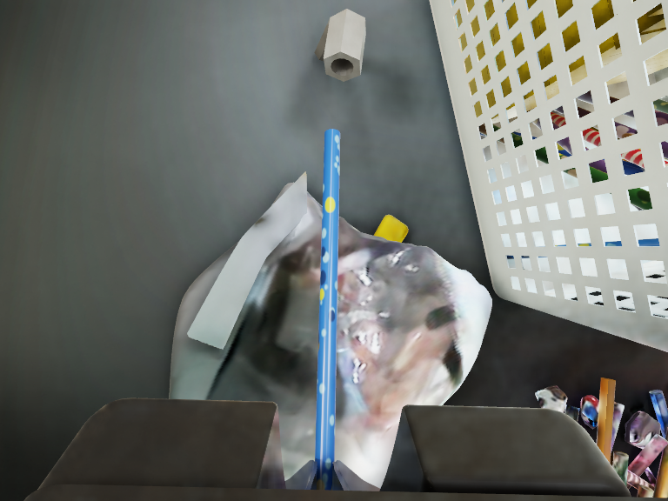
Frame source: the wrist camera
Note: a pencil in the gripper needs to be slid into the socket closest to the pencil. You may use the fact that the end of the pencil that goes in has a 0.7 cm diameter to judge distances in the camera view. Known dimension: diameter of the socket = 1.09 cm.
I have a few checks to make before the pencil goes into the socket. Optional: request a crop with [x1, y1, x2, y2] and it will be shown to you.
[200, 0, 410, 210]
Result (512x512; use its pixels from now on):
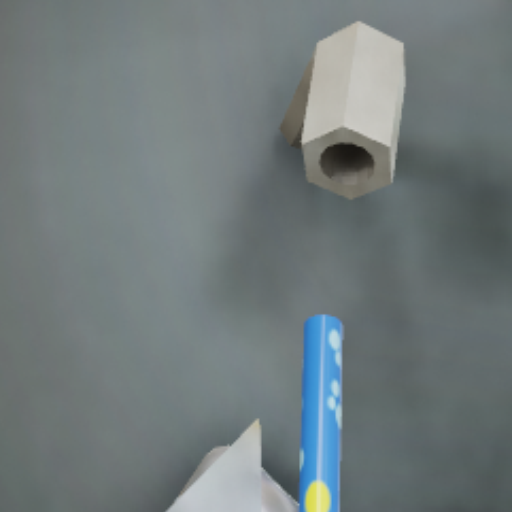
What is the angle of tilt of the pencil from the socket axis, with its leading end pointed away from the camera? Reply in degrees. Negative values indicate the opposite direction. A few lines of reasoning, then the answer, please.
Leading end at [323, 324]
30 mm back along its center line: [319, 477]
If it were straight, that would be at [301, 474]
The difference has a component of 1.4 px away from the camera
At about 2.54 px/mm, that's 1.4 / 2.54 = 0.6 mm
Its rear end leans asin(0.6 / 30) = 1° that way, so its leading end points toward the camera
So: -1
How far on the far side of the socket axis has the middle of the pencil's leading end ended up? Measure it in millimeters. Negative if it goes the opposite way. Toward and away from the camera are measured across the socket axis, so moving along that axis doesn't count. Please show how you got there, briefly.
Leading end at [323, 324], socket at [347, 164]
Gap along the axis ≈ 35.3 mm
Pushed straight in, it lands at [346, 167]
Its miss has a component of 2.8 px away from the camera
Scale that way ≈ 3.81 px/mm
Offset = 2.8 / 3.81 = 0.7 mm
So: 0.7
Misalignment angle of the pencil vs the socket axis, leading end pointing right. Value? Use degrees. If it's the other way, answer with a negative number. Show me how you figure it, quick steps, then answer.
Leading end at [323, 324]
30 mm back along its center line: [319, 477]
If it were straight, that would be at [301, 474]
The difference has a component of 18.6 px right
At about 5.84 px/mm, that's 18.6 / 5.84 = 3.2 mm
Its rear end leans asin(3.2 / 30) = 6° that way, so its leading end points left
So: -6
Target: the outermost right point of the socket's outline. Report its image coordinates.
[375, 169]
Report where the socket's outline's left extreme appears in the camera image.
[319, 159]
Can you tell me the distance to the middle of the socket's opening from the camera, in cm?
21.2 cm
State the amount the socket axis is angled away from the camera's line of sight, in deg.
48°
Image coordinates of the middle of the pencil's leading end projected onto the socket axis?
[324, 322]
